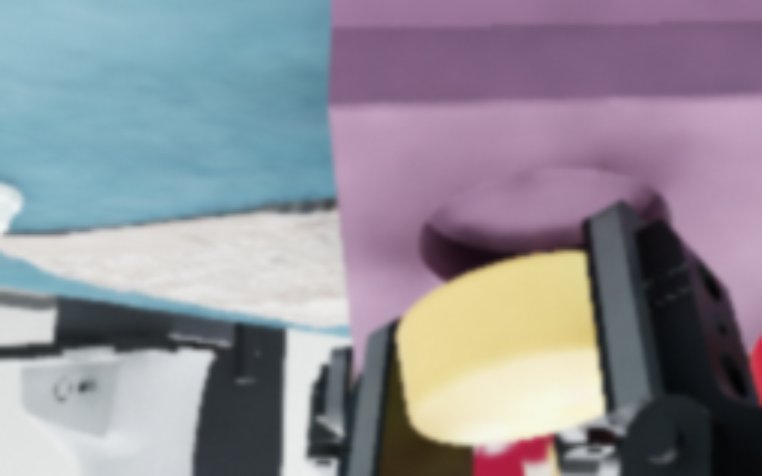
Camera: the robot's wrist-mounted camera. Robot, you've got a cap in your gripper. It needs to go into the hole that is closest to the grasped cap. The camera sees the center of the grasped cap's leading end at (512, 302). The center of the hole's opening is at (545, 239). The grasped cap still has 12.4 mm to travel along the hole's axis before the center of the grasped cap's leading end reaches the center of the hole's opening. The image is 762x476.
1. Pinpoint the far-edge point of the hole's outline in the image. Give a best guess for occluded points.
(550, 298)

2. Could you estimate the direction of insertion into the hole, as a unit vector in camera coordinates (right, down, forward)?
[-0.07, -0.74, 0.67]

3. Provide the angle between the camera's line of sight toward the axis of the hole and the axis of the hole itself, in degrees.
60

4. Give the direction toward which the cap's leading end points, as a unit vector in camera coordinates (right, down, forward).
[-0.20, -0.76, 0.62]

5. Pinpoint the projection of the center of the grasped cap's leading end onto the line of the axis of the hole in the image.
(554, 305)

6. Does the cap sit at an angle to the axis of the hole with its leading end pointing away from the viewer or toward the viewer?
toward

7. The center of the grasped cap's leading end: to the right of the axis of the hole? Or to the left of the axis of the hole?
left

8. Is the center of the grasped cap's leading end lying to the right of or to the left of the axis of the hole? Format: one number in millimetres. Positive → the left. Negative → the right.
6.8

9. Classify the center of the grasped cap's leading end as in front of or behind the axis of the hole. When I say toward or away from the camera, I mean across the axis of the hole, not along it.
in front

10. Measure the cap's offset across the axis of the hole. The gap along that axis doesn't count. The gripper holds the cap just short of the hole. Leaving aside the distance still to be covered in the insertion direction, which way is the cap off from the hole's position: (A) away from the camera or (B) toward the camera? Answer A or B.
B
